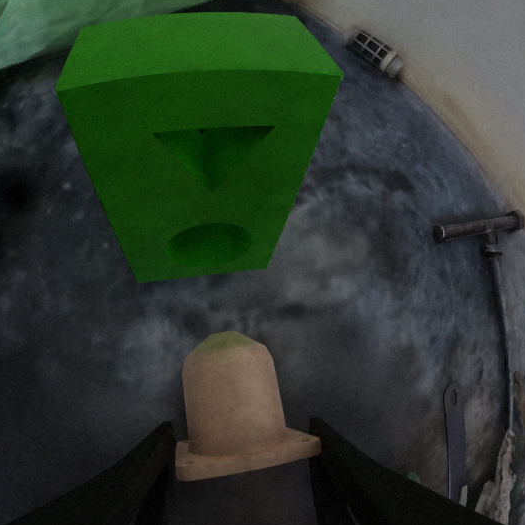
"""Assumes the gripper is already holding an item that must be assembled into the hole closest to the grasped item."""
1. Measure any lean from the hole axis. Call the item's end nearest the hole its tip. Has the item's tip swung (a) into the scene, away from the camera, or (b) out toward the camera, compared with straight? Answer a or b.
b

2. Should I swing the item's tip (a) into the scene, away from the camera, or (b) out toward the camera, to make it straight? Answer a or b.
a

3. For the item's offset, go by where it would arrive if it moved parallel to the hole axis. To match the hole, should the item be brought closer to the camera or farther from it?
Closer

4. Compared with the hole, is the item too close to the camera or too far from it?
Too far

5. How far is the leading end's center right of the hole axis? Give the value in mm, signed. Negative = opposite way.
0.1
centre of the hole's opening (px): (209, 247)
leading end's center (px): (222, 333)
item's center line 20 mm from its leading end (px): (231, 392)
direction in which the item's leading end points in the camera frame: [-0.14, -0.95, 0.27]
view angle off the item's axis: 82°
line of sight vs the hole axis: 61°
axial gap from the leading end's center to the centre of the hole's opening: 32.0 mm
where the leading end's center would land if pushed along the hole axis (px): (210, 251)
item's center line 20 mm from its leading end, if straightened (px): (231, 392)
